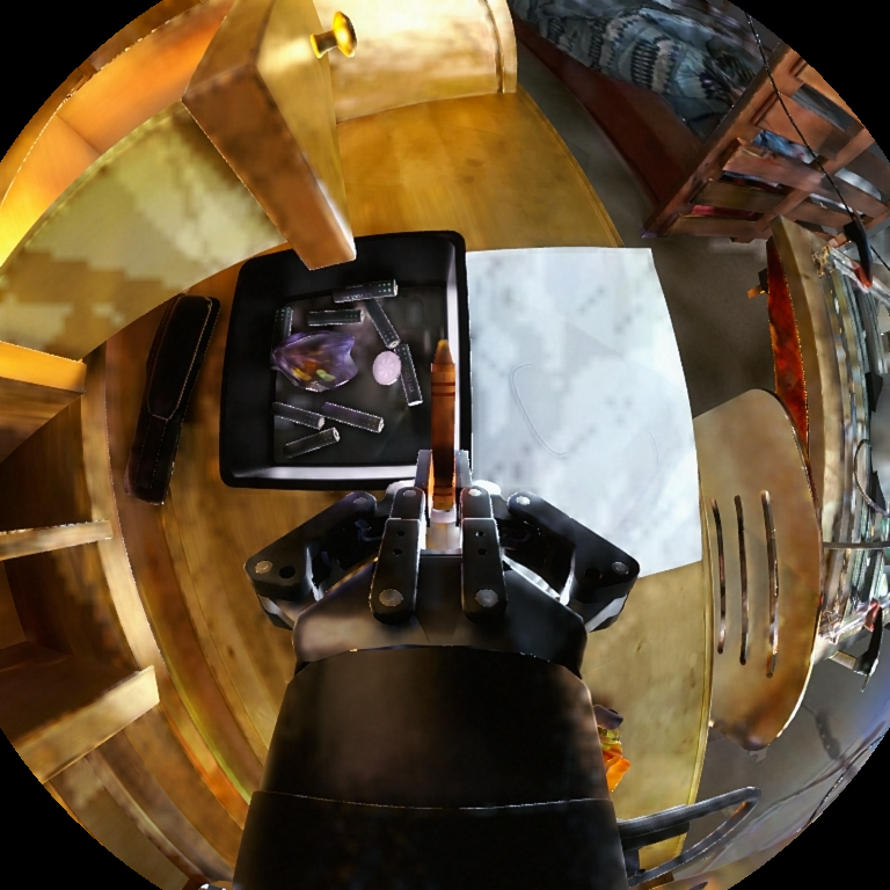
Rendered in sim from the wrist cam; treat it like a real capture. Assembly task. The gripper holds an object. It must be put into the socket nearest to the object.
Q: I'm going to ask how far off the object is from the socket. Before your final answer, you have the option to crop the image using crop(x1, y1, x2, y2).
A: crop(370, 420, 490, 540)
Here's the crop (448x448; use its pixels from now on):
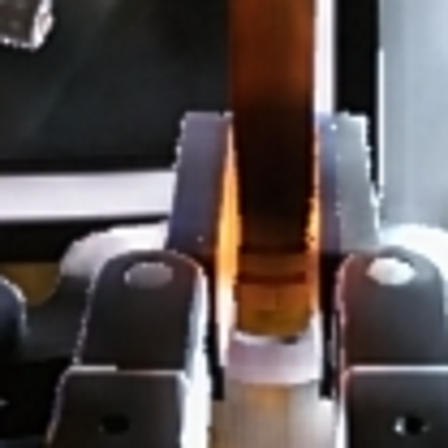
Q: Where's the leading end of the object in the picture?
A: (272, 330)
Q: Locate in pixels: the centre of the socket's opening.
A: (275, 330)
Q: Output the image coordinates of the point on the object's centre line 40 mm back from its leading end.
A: (273, 74)
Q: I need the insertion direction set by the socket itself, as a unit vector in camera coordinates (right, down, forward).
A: [0.01, 0.89, 0.46]
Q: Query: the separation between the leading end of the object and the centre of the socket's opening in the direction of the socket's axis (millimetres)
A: 2.5 mm
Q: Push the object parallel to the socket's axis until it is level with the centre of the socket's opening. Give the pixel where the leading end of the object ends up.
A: (272, 343)
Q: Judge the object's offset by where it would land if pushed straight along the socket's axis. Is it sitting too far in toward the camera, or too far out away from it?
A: Too far in toward the camera
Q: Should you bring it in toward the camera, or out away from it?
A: Out away from it
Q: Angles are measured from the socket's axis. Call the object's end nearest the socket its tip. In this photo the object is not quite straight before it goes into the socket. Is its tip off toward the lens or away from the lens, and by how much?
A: Toward the lens, 5.7°
